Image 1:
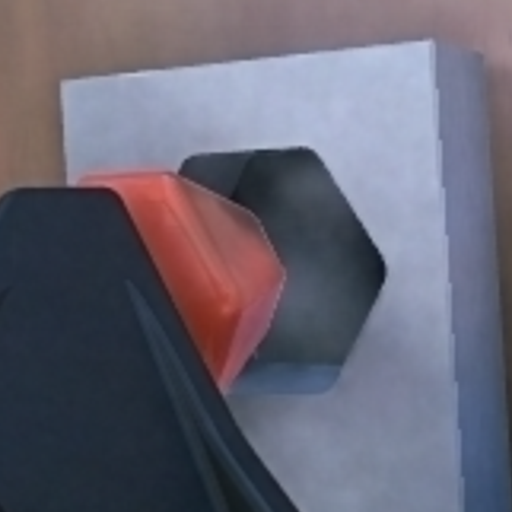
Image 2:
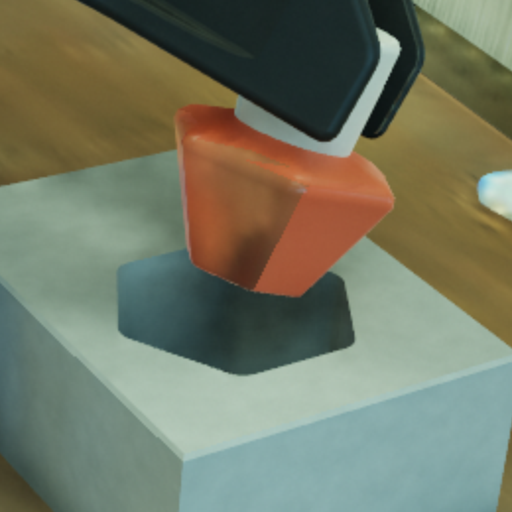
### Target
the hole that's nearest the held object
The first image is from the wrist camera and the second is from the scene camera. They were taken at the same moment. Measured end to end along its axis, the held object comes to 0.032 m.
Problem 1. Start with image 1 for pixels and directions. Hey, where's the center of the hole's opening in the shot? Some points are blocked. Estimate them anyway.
[255, 272]

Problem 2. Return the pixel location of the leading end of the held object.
[235, 271]

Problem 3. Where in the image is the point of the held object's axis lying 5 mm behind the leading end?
[203, 279]

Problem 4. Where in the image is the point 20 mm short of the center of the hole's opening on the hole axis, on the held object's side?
[175, 293]

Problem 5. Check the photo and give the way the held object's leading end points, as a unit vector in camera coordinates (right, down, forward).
[0.72, -0.12, 0.68]

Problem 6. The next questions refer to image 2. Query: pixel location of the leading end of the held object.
[242, 273]

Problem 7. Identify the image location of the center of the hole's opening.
[234, 304]

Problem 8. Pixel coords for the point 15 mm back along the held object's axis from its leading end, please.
[284, 155]

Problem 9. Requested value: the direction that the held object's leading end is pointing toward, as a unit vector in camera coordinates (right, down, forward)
[-0.34, 0.91, 0.24]

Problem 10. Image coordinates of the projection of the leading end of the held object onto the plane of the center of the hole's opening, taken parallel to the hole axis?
[239, 306]

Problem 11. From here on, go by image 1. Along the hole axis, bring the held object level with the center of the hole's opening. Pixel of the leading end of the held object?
[252, 267]

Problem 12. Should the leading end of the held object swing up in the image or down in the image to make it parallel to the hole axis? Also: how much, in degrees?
0°

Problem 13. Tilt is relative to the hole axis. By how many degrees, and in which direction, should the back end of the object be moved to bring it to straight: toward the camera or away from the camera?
21°, toward the camera

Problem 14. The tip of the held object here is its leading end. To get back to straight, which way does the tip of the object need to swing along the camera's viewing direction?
Away from the camera

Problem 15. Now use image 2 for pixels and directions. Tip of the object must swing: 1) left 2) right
2

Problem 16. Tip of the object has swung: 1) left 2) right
1
